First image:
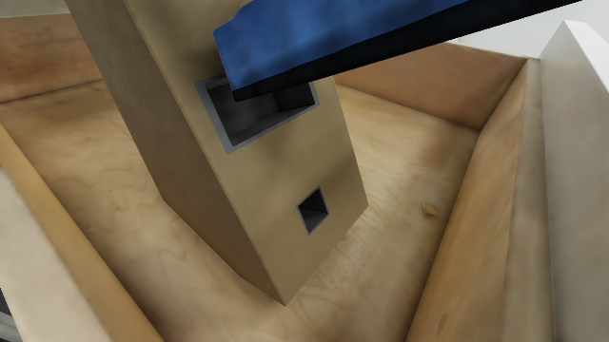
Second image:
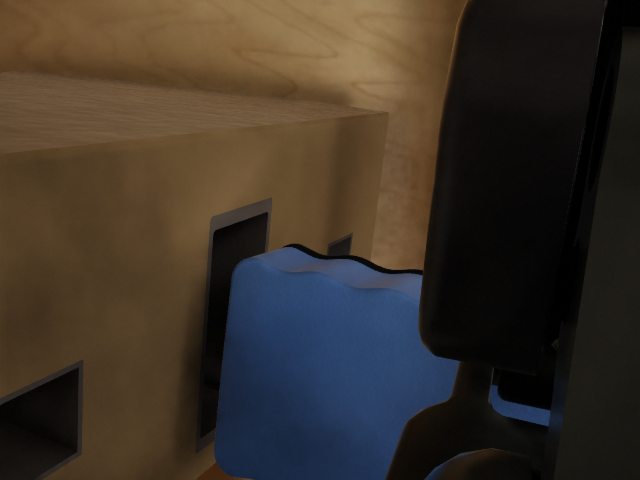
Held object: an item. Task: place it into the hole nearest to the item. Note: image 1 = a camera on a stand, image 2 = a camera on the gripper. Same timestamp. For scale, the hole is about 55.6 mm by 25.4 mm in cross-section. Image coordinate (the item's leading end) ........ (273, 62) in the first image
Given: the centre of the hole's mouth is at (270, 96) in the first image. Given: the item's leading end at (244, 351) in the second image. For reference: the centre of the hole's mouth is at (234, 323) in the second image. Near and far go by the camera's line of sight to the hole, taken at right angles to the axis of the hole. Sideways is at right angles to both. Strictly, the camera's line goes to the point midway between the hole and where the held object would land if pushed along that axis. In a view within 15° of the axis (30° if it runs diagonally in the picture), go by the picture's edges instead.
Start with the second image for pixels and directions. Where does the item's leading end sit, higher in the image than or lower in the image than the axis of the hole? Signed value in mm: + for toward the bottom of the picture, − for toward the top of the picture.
6
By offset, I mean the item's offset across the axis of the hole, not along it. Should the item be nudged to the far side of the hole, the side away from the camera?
Yes
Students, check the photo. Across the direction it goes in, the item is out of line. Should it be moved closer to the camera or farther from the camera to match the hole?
Farther
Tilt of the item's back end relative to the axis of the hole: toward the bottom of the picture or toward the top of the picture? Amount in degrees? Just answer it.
Up, 1 degree
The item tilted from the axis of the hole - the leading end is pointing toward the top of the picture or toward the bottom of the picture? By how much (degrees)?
Down, 1 degree
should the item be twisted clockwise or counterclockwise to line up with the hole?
counterclockwise
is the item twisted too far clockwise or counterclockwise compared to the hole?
clockwise
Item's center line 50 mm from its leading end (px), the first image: (393, 8)
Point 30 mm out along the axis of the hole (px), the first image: (319, 80)
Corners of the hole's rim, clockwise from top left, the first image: (202, 84), (300, 55), (315, 104), (232, 147)
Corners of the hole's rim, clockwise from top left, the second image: (213, 229), (268, 211), (251, 401), (199, 440)
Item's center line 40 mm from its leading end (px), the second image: (403, 398)
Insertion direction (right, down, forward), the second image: [-0.89, -0.21, 0.40]
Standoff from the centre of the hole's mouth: 10 mm
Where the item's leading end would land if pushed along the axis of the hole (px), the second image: (207, 340)
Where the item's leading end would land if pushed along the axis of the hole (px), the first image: (259, 69)
